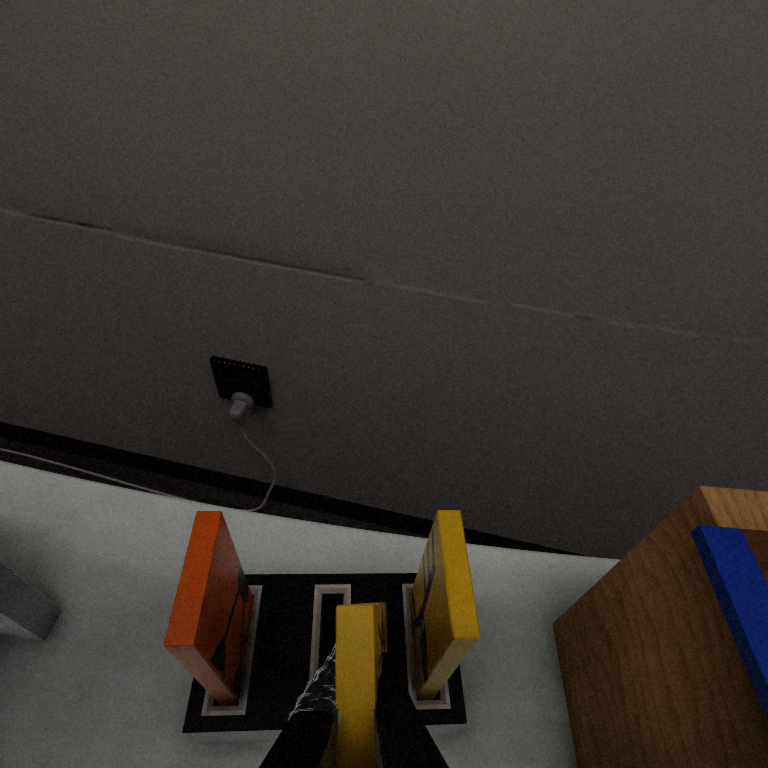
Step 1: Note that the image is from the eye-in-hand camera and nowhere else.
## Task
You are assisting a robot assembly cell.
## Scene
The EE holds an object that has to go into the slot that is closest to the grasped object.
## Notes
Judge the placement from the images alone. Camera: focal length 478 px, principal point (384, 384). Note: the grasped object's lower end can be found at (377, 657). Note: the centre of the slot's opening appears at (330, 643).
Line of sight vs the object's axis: 5.8°
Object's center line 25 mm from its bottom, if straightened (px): (382, 636)
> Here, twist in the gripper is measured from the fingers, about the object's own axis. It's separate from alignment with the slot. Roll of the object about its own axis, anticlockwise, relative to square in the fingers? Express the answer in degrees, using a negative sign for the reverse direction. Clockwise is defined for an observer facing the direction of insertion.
0.7
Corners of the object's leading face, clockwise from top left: (366, 603), (386, 602), (389, 716), (368, 717)
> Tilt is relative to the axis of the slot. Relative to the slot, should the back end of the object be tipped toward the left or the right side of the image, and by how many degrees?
Toward the right side, 5.6 degrees
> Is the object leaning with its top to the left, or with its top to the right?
Top to the left
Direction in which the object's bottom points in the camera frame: [0.03, 0.41, 0.91]
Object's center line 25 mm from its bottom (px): (374, 666)
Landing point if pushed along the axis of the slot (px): (376, 662)
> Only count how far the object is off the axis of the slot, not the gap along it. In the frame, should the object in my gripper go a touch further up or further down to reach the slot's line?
up
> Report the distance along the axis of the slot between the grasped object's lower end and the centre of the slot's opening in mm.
Can't tell exactly when looking along the axis: probably 0 to 11 mm. A look from the side would settle it.
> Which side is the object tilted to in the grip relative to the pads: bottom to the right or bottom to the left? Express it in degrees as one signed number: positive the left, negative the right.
0.0
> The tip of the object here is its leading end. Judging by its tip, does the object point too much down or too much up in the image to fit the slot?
up
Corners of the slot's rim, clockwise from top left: (318, 589), (346, 589), (344, 705), (313, 706)
